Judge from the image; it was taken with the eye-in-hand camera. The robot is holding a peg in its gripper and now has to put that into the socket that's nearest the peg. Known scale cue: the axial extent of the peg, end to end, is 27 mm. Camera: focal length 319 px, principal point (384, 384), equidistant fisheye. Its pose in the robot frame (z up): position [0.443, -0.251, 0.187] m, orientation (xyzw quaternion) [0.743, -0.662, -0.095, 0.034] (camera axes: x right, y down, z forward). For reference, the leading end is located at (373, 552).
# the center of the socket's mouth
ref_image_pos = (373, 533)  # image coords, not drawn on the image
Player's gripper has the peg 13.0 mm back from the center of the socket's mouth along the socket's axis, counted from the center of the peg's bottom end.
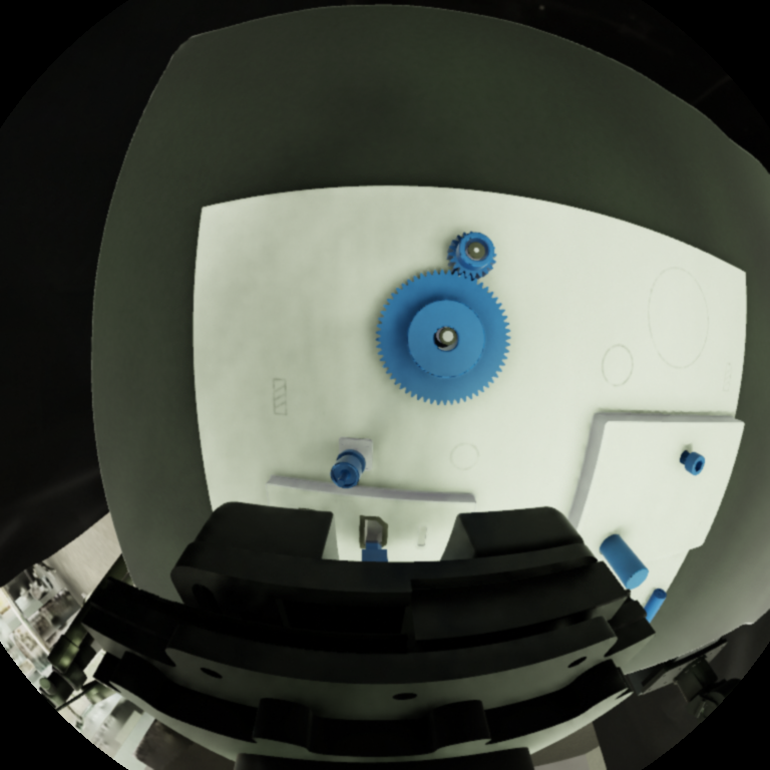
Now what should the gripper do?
Tilt the peg's back end 8° left and 3° farther from the camera, pivoting on its leading end. Shift the peg 2.2 mm left and 2.8 mm closer to the camera. Then guide it straight in.
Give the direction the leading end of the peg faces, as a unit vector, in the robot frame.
[-0.04, 0.14, -0.99]
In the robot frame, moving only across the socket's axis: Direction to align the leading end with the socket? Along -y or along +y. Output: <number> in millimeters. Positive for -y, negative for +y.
-2.0
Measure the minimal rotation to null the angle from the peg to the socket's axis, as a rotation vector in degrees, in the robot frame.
[-8, -2, 0]
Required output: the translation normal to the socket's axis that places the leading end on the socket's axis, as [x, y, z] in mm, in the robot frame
[3.0, 2.0, 0.0]
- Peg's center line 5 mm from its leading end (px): (373, 558)
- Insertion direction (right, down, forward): [0.10, -0.18, 0.98]
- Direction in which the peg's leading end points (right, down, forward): [-0.04, -0.15, 0.99]
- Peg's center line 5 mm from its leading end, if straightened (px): (372, 558)
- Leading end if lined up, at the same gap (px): (370, 548)
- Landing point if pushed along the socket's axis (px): (376, 538)
